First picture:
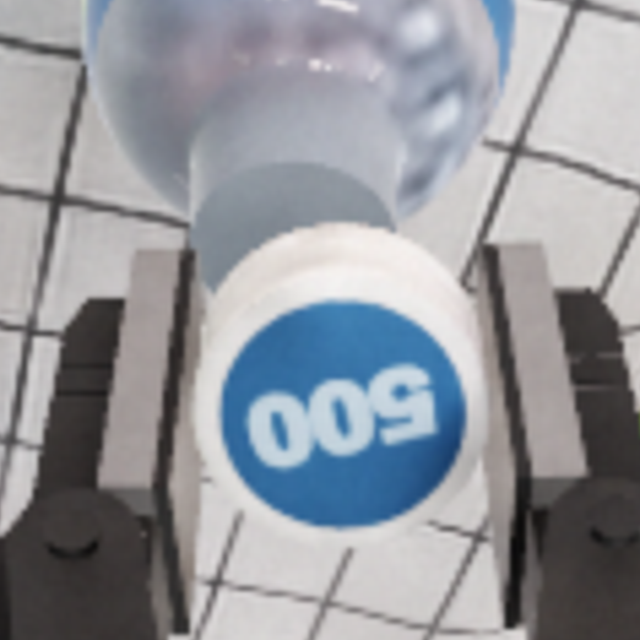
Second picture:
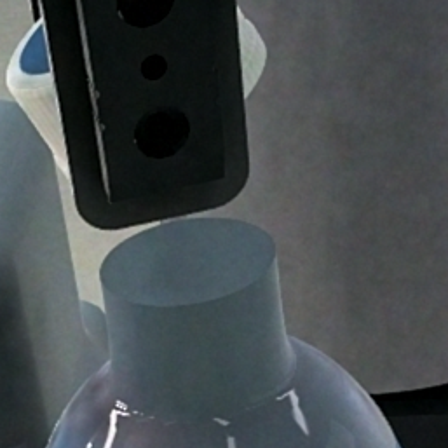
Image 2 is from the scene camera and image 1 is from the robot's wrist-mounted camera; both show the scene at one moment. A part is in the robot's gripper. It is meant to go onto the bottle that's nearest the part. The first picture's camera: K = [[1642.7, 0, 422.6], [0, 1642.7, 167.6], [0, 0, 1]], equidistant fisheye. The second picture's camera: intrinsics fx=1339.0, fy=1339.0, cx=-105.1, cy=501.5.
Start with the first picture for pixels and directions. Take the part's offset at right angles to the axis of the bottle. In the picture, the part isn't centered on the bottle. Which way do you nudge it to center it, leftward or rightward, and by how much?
Leftward, 5.3 mm
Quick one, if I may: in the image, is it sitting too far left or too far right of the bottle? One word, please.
right
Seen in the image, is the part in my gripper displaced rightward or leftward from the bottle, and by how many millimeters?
Rightward, 5.3 mm
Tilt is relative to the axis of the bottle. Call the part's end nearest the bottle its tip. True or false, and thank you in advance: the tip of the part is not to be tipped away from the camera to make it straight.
True
